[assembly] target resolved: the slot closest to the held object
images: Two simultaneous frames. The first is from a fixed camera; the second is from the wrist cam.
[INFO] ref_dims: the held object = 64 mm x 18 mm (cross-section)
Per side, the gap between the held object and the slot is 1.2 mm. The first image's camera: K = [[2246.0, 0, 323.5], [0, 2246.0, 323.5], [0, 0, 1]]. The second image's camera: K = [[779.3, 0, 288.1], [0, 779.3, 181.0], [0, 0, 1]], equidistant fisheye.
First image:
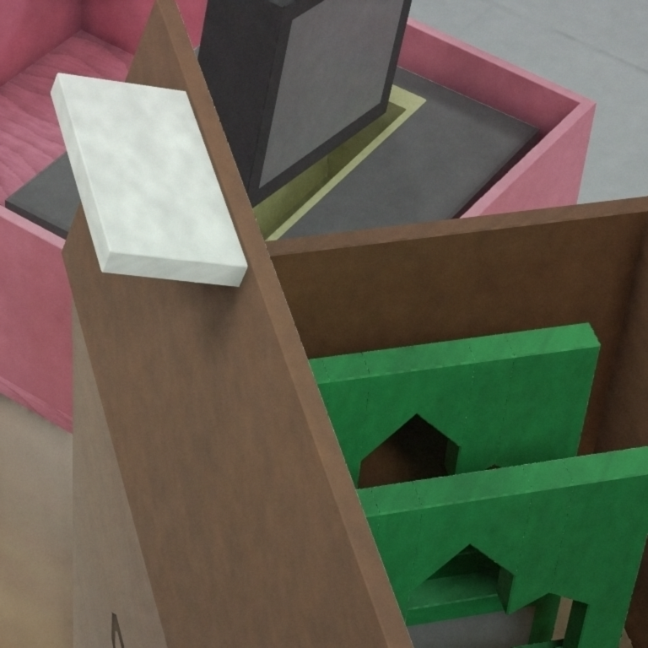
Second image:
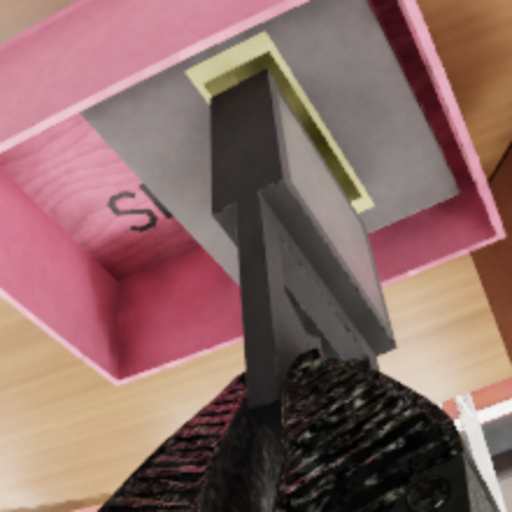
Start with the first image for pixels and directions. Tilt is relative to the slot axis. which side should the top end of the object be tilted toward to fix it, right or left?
left
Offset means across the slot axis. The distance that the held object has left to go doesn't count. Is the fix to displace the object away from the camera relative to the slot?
Yes
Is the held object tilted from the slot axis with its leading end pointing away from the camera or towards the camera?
towards
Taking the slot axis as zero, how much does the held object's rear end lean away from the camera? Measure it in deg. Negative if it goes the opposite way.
7
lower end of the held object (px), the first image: (285, 146)
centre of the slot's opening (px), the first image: (295, 161)
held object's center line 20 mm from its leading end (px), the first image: (300, 71)
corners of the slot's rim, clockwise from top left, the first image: (175, 216), (335, 77), (407, 109), (250, 253)
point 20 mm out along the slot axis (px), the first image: (301, 92)
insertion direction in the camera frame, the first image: [-0.07, 0.73, 0.68]
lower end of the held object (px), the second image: (292, 166)
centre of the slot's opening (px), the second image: (289, 145)
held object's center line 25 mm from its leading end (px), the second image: (301, 219)
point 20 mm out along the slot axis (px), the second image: (299, 193)
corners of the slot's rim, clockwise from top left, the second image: (202, 83), (269, 50), (362, 197), (305, 222)
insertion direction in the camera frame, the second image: [-0.14, -0.70, 0.70]
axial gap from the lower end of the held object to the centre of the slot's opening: 5.6 mm
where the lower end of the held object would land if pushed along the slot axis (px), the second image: (289, 153)
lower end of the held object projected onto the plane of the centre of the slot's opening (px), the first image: (283, 165)
